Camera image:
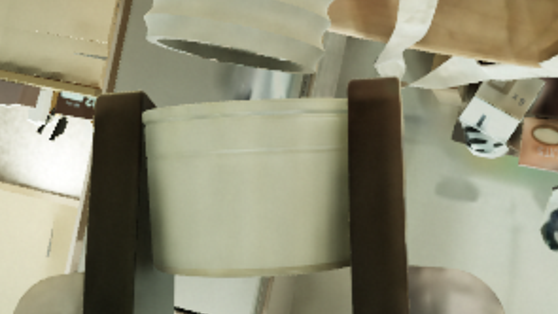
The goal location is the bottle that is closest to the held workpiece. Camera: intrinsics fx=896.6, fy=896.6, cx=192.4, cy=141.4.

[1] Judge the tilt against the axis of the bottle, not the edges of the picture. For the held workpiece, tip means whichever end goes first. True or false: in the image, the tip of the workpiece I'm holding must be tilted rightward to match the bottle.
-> True
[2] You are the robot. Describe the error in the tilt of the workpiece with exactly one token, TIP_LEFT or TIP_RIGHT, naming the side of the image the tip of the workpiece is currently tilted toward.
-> TIP_LEFT
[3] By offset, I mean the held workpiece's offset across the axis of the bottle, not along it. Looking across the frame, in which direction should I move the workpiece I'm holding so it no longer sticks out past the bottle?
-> To the left.
